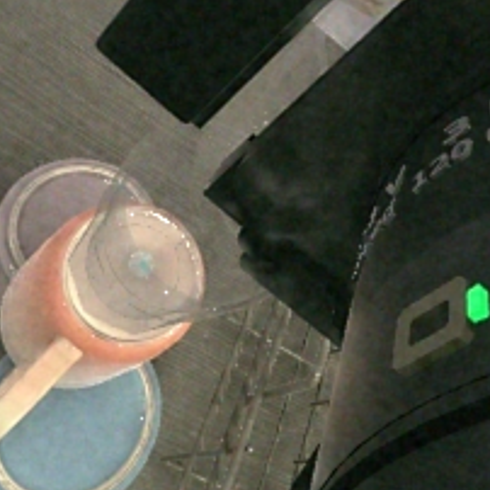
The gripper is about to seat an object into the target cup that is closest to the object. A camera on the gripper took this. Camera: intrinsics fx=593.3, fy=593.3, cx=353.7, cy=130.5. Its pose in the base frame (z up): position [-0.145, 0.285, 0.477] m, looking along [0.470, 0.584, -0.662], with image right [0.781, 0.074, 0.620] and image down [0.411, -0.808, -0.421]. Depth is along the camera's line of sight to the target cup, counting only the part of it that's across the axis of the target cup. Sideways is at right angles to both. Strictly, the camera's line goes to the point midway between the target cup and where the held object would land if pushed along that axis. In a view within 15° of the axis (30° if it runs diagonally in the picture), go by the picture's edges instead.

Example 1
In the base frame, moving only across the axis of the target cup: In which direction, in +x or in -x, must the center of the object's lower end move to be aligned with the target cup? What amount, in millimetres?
-x, 5.7 mm
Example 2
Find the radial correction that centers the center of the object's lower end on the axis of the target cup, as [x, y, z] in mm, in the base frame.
[-5.7, 4.8, 0.0]
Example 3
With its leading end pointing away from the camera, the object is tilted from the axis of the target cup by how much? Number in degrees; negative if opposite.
1
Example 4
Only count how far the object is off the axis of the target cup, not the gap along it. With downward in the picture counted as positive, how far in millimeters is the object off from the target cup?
+7.5 mm
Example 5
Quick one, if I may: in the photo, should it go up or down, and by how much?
Up, 7.5 mm
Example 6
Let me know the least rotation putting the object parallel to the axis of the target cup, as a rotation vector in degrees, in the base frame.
[-2, 0, 0]
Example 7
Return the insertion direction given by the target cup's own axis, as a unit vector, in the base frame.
[0.00, 0.00, -1.00]
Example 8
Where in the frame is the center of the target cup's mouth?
[218, 208]
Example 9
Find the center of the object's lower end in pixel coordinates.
[269, 196]
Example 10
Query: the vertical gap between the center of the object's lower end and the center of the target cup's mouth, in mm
32.1 mm
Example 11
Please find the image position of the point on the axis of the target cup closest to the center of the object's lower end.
[258, 180]
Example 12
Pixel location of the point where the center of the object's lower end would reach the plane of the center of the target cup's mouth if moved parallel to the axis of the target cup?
[228, 223]
